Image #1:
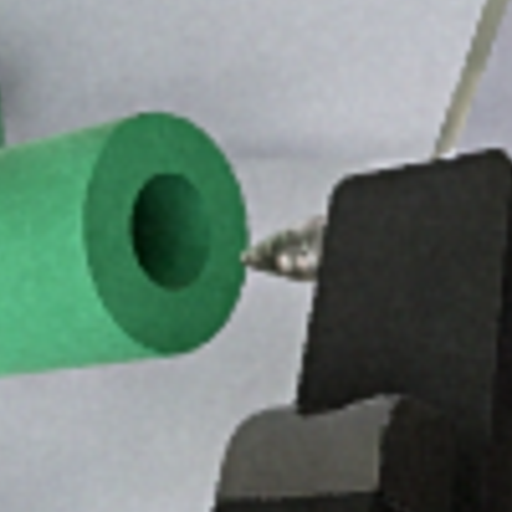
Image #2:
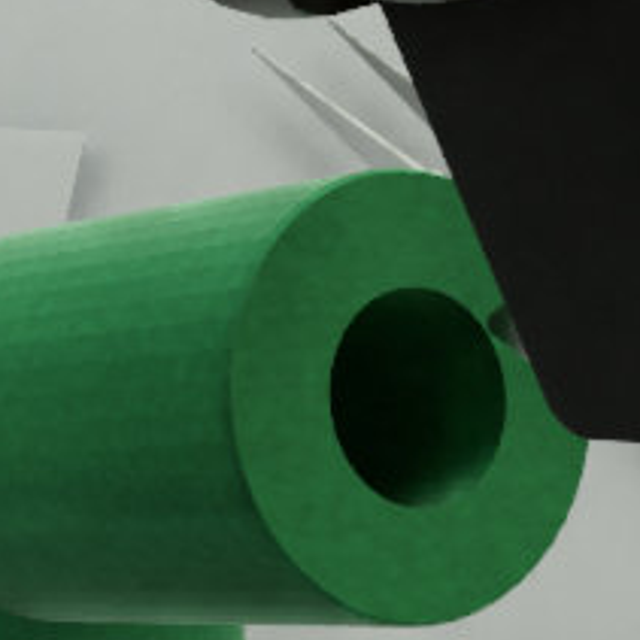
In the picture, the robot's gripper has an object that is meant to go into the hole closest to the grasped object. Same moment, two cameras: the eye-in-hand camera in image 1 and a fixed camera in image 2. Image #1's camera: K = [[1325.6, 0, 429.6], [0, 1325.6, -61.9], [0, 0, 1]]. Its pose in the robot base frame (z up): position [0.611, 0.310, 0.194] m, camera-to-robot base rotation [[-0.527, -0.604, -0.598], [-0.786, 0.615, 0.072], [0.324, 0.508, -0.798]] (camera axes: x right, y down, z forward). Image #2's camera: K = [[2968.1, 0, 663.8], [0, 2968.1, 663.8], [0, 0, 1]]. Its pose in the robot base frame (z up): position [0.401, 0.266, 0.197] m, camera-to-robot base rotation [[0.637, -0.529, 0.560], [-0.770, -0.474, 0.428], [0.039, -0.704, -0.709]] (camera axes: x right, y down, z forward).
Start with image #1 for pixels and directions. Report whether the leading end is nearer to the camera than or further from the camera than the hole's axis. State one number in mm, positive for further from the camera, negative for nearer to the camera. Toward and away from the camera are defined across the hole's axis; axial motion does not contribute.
-2
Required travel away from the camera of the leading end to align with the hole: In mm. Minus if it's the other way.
2
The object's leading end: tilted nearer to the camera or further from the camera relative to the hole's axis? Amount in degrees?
5 degrees nearer
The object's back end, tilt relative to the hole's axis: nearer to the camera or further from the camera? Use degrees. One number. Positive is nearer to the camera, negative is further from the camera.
-5
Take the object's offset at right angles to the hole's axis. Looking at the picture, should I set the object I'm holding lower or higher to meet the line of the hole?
higher
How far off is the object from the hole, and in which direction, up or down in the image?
5 mm down
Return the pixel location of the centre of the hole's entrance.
(172, 230)
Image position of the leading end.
(243, 259)
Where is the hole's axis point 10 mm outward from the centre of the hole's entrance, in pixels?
(233, 219)
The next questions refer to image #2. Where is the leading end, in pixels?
(495, 322)
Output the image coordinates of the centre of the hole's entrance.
(419, 397)
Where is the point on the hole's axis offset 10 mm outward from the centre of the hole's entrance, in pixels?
(516, 390)
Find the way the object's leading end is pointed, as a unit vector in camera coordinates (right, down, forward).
[-0.63, -0.10, 0.77]
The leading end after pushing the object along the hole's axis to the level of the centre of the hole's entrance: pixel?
(375, 335)
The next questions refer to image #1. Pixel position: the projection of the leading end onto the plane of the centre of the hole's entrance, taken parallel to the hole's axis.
(166, 272)
